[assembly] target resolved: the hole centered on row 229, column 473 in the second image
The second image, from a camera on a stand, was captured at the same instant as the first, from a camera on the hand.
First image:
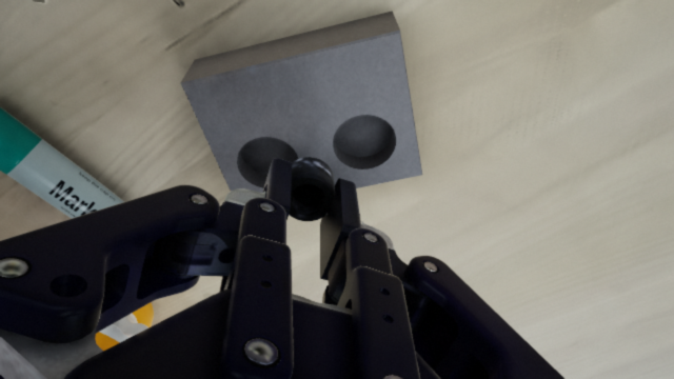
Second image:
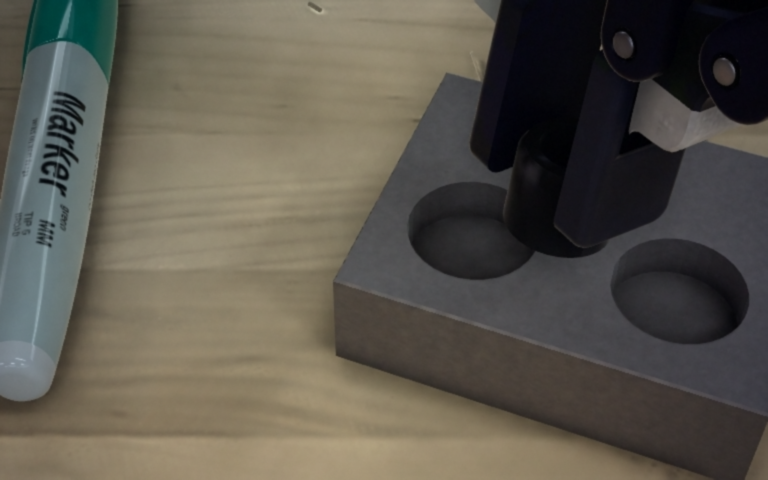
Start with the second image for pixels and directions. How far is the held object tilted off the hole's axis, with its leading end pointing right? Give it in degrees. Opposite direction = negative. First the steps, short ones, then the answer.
Leading end at [557, 221]
10 mm back along its center line: [568, 179]
If it were straight, that would be at [563, 184]
The difference has a component of 4.6 px right
At about 5.59 px/mm, that's 4.6 / 5.59 = 0.8 mm
Its tail end leans asin(0.8 / 10) = 5° that way, so its leading end points left
Answer: -5
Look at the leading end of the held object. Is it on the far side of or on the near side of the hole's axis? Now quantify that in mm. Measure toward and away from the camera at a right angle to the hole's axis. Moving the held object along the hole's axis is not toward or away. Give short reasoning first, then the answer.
The second image: leading end at [557, 221], hole at [473, 229]
The first image: leading end at [308, 180], hole at [268, 163]
Let g be the gap along the axis, d the offset away from the second image's camera, and s the offset to the right in the second image
s ≈ 15.7 mm
In the second image it looks 2.8 mm out along the axis: 0.67 g + 0.75 d - 0.03 s = 2.8
In the first image it looks 3.7 mm out along the axis: 0.55 g - 0.65 d - 0.53 s = 3.7
Solving: g = 13.1 mm, d = -7.4 mm
Answer: 7.4 mm to the near side
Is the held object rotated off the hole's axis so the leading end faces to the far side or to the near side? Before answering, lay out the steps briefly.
If it were straight, the held object would be seen about 42° from end-on
It's seen about 51° from end-on
Its tail end leans 51 - 42 = 9° to the far side, so its leading end points to the near side
Answer: near side
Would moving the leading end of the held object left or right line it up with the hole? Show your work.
Leading end at [557, 221], hole at [473, 229]
Gap along the axis ≈ 13.2 mm
Pushed straight in, it lands at [550, 266]
Its miss has a component of 80.9 px right
Scale that way ≈ 5.14 px/mm
Offset = 80.9 / 5.14 = 15.7 mm
Answer: left
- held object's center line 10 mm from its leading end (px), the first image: [308, 191]
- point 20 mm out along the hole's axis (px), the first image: [263, 191]
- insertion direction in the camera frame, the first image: [-0.02, -0.59, 0.81]
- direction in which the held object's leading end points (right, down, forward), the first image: [-0.03, -0.45, 0.89]
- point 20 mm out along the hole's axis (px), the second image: [479, 158]
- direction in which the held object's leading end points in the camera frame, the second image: [-0.11, 0.74, 0.66]
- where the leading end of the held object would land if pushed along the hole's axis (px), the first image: [309, 162]
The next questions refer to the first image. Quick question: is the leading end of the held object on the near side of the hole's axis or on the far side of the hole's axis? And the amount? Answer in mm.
3.0 mm to the near side
